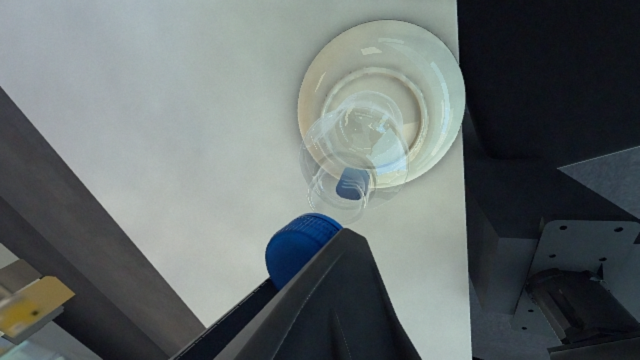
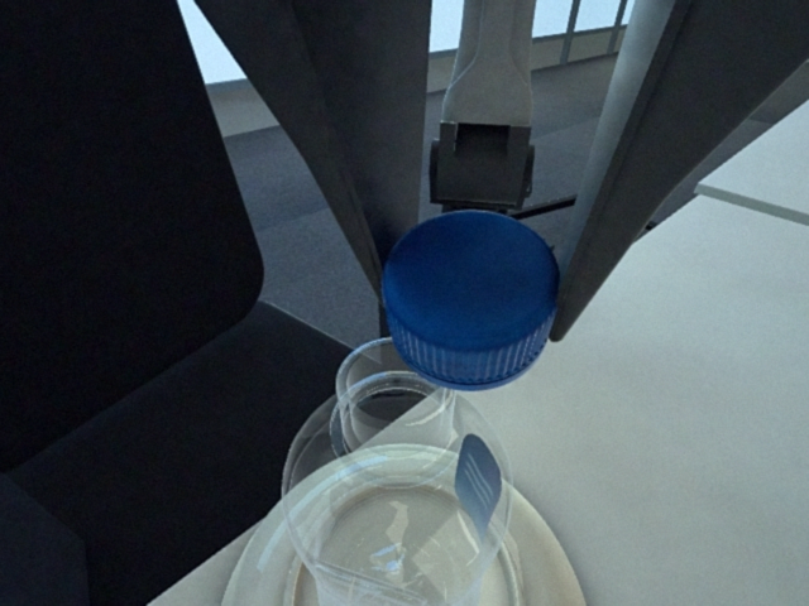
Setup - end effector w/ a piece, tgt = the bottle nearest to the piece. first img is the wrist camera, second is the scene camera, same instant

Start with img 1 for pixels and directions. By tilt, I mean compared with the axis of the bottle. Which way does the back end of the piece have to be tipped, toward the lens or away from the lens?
Away from the lens
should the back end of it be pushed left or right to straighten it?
right
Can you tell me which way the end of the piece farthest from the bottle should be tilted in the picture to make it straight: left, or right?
Right
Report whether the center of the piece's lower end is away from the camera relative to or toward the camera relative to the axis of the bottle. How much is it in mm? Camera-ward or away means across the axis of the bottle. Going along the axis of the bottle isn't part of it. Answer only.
Away, 14.9 mm
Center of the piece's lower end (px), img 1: (320, 249)
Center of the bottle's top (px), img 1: (335, 200)
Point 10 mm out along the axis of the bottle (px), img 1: (329, 215)
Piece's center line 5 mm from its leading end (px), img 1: (314, 255)
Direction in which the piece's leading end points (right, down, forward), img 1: [0.48, -0.24, 0.85]
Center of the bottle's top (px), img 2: (396, 378)
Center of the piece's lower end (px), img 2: (467, 319)
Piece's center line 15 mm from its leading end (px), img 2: (469, 272)
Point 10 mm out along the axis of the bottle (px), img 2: (396, 345)
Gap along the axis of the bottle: 14.4 mm
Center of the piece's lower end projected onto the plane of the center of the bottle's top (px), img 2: (460, 366)
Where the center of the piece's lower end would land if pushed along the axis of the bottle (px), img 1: (329, 226)
